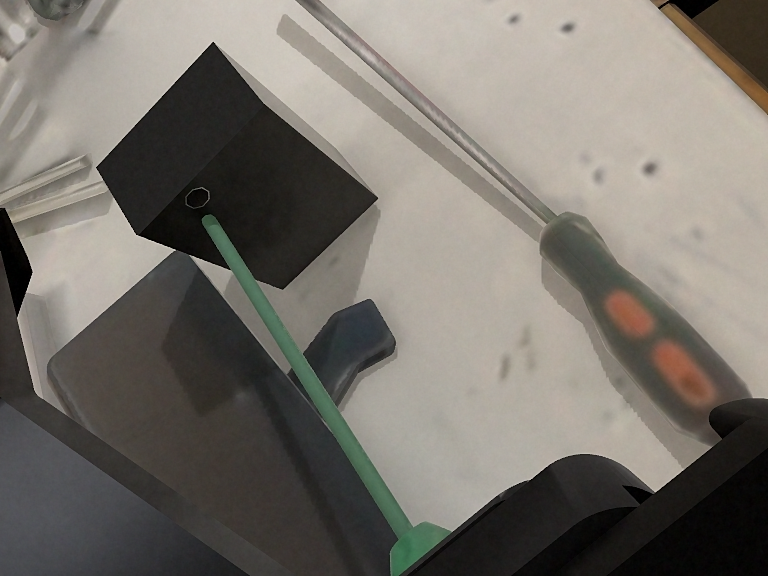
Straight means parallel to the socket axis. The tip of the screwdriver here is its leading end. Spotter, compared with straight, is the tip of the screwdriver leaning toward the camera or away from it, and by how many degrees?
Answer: Away from the camera, 11°
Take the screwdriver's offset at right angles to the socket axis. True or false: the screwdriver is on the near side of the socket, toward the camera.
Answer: False
